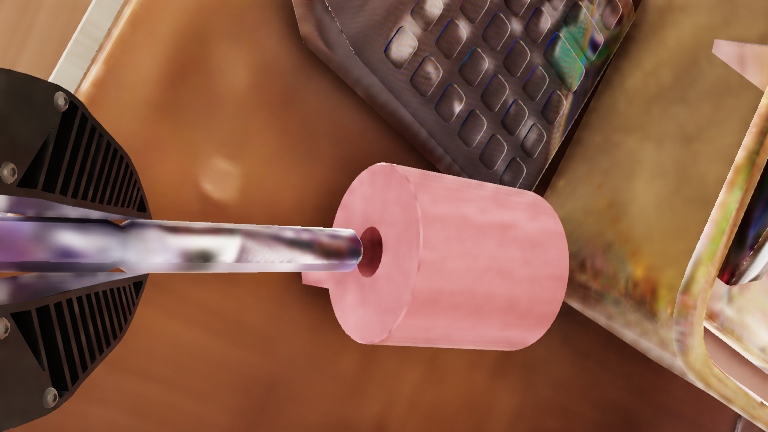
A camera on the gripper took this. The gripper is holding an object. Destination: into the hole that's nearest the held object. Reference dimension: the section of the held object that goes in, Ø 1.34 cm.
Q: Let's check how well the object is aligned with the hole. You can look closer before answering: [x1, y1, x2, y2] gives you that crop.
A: [230, 170, 440, 380]
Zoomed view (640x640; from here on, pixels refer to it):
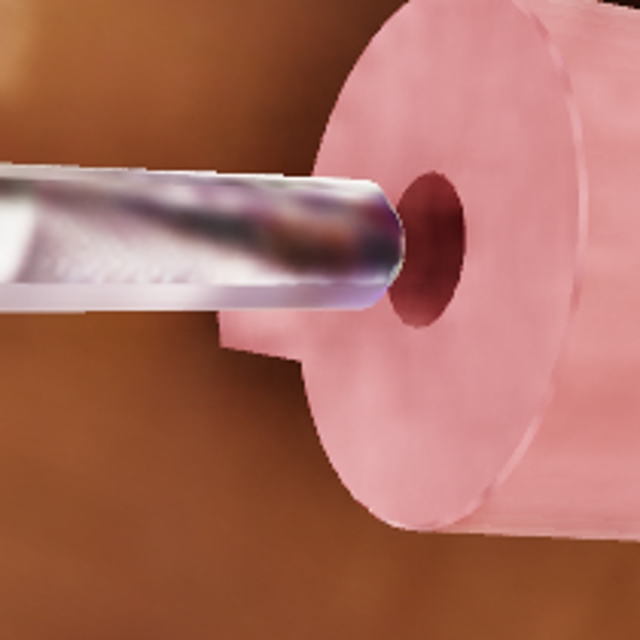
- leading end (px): x=384, y=244
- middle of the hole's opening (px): x=424, y=250
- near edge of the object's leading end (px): x=412, y=248
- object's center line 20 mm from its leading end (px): x=205, y=241
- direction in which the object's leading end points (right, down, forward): [0.84, 0.04, 0.53]
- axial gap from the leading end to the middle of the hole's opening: 0.002 m
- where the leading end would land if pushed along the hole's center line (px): x=405, y=247
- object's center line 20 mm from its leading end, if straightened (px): x=205, y=223
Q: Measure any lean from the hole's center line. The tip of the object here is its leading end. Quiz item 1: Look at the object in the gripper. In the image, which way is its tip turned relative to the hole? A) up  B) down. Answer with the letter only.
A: A
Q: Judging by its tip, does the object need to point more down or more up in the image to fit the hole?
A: down
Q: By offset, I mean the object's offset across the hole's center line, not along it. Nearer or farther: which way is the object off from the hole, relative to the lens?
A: Farther
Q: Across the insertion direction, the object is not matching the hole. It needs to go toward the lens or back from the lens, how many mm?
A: Toward the lens, 4 mm.
